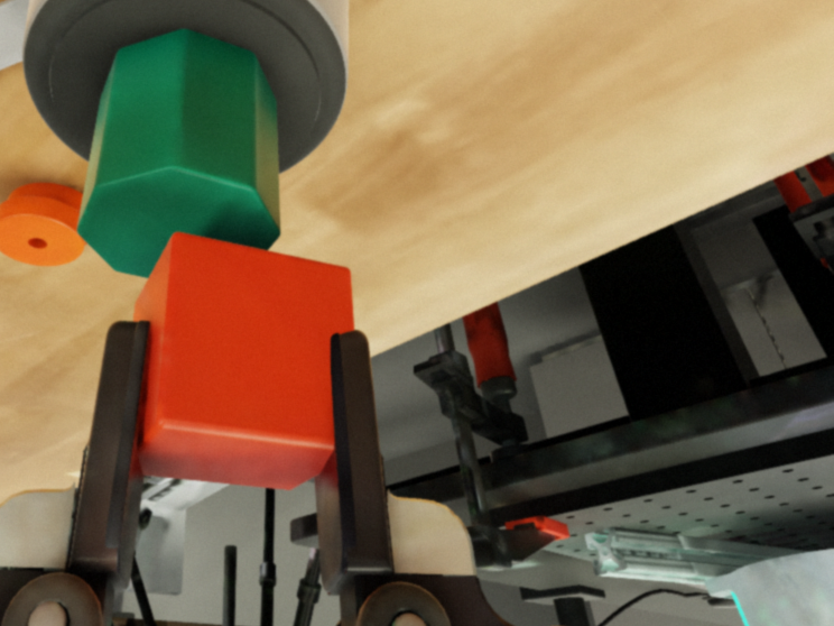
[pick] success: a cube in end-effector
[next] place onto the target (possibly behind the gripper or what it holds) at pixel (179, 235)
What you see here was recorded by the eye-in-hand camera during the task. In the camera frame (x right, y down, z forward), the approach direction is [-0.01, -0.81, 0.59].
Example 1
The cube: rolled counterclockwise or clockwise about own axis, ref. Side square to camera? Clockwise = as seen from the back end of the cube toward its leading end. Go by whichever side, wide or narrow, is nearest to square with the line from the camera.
clockwise
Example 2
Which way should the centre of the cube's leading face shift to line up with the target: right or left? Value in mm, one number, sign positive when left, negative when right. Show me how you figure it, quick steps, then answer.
Leading end at x=239, y=283, target at x=179, y=235
Gap along the axis ≈ 10.8 mm
Pushed straight on, it lands at x=239, y=236
Its miss has a component of 60.0 px right
Scale that way ≈ 5.11 px/mm
Offset = 60.0 / 5.11 = 11.7 mm
Final answer: 11.7
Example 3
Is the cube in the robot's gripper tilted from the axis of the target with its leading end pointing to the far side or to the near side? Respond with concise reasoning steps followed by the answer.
If it were straight, the cube would be seen about 59° from end-on
It's seen about 61° from end-on
Its back end leans 61 - 59 = 2° to the far side, so its leading end points to the near side
Final answer: near side
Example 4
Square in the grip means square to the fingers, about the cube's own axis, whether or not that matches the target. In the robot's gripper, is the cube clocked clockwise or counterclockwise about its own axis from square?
clockwise
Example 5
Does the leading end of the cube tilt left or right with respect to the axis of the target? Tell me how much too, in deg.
right, 1°
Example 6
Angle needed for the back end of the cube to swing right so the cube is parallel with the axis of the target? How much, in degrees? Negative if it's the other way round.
1
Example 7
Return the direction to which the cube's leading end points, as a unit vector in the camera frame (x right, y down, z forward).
[0.01, -0.83, 0.56]
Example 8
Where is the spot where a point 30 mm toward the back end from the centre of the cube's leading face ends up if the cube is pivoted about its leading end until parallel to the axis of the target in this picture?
x=237, y=443
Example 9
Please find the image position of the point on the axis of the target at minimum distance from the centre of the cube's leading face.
x=176, y=282
